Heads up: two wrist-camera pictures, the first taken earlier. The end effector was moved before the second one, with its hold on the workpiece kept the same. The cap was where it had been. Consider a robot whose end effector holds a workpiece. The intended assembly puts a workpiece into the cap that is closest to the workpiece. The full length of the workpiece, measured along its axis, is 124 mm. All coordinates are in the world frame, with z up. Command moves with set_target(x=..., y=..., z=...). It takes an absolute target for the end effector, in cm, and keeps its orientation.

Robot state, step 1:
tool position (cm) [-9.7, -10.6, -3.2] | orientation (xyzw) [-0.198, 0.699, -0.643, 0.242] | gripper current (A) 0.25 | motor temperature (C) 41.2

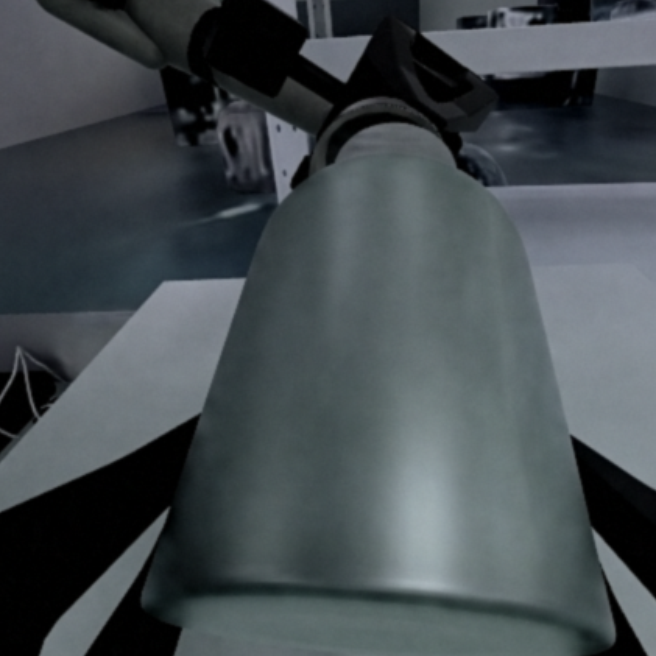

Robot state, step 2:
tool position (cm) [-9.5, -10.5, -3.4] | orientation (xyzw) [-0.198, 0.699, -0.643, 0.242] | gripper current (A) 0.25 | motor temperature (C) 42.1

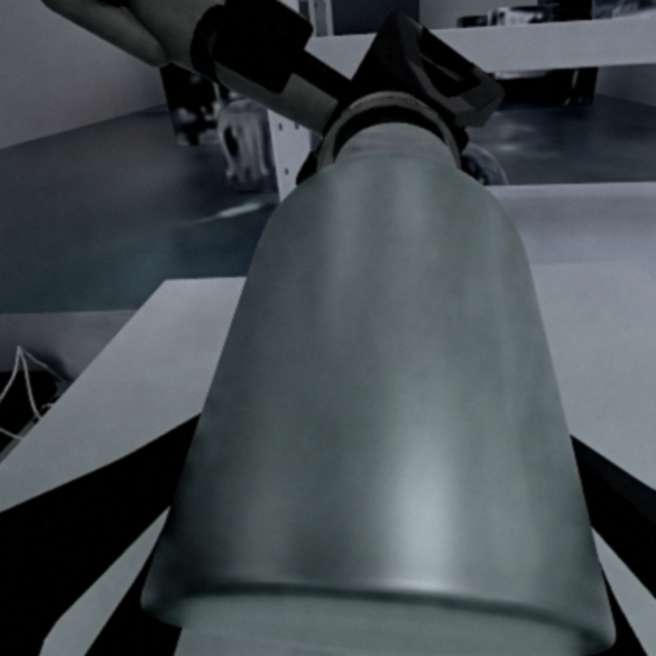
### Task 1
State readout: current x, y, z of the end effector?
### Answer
[-9.5, -10.5, -3.4]
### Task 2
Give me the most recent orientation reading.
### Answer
[-0.198, 0.699, -0.643, 0.242]
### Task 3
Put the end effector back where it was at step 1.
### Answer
set_target(x=-9.7, y=-10.6, z=-3.2)
